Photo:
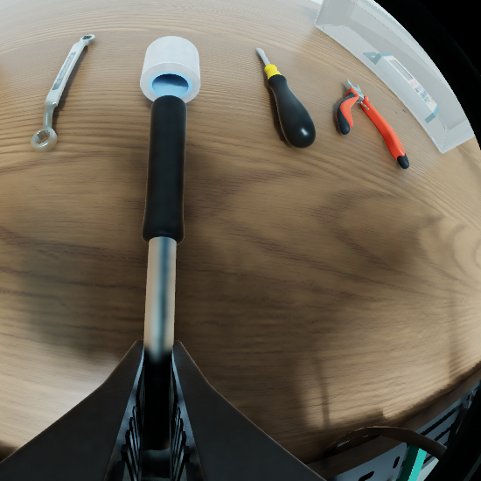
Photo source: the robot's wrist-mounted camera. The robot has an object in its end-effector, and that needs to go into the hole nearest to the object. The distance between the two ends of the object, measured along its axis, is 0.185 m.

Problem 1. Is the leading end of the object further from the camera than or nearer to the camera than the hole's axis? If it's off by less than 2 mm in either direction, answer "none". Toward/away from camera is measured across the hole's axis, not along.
none
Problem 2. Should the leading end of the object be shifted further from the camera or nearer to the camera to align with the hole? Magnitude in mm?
Nearer, 1 mm
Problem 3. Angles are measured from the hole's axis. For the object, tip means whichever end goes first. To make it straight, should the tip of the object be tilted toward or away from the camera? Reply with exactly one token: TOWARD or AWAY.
TOWARD
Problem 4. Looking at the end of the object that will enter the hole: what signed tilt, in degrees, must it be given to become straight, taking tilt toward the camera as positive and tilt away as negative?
5.7°
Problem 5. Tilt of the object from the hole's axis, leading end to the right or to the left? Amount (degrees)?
0.0°
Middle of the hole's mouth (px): (170, 85)
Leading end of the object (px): (169, 103)
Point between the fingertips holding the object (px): (158, 352)
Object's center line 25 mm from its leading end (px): (167, 132)
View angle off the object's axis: 36.5°
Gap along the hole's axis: 16 mm
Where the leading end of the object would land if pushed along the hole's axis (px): (170, 86)
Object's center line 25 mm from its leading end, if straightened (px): (167, 135)
